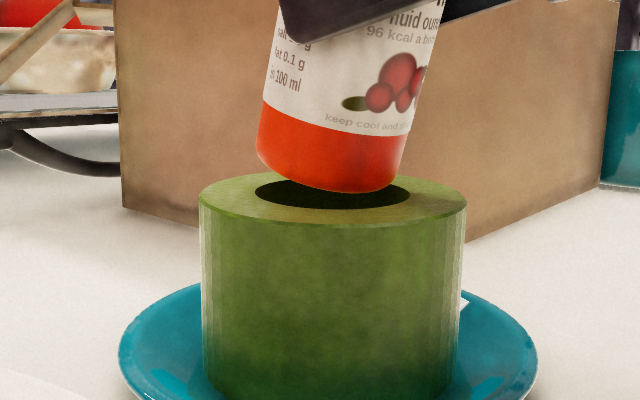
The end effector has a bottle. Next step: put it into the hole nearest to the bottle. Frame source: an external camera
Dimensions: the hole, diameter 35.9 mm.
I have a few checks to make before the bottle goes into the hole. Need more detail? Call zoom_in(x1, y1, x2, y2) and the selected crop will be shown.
zoom_in(200, 20, 480, 300)
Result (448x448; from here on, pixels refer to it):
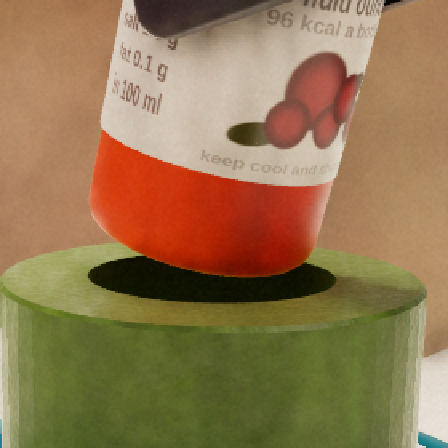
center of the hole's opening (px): (211, 274)

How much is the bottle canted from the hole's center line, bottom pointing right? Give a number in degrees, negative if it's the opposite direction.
-12

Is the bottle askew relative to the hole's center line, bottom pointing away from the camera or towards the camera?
away

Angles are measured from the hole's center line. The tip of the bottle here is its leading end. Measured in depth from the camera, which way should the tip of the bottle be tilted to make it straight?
Toward the camera
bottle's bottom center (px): (197, 239)
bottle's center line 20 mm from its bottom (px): (227, 107)
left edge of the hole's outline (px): (88, 272)
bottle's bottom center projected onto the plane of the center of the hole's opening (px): (196, 270)
